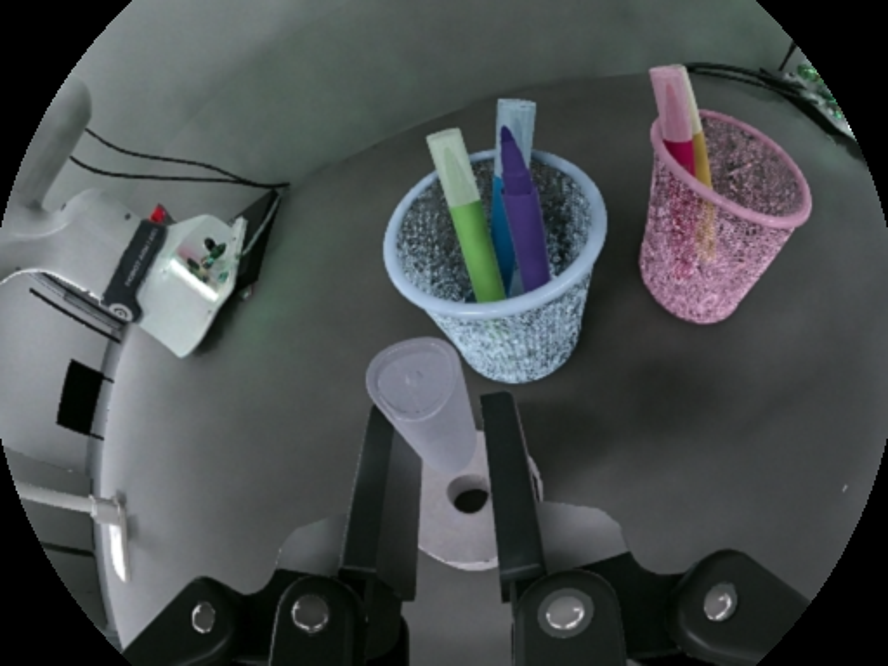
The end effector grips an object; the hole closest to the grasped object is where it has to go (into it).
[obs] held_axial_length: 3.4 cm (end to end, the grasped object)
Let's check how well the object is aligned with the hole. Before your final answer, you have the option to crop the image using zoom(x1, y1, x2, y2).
zoom(320, 300, 650, 630)
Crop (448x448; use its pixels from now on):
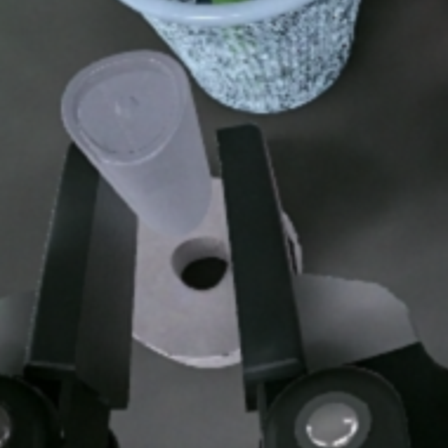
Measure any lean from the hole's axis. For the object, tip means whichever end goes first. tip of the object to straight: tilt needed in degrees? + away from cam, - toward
-8°
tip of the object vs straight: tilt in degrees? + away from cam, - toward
+8°
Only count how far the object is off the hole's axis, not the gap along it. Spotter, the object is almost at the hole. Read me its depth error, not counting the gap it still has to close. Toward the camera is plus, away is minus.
+4.8 mm
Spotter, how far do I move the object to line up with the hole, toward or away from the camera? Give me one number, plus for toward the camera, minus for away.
-4.8 mm
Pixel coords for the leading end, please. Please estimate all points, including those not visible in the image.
(172, 195)
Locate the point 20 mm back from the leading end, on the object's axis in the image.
(149, 152)
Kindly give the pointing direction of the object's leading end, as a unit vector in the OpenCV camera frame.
[0.17, 0.62, 0.77]
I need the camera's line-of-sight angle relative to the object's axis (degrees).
21
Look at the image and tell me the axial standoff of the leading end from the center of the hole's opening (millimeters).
55.8
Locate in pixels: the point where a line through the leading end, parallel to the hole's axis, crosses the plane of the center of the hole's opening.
(203, 277)
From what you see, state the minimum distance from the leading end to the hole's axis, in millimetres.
4.9
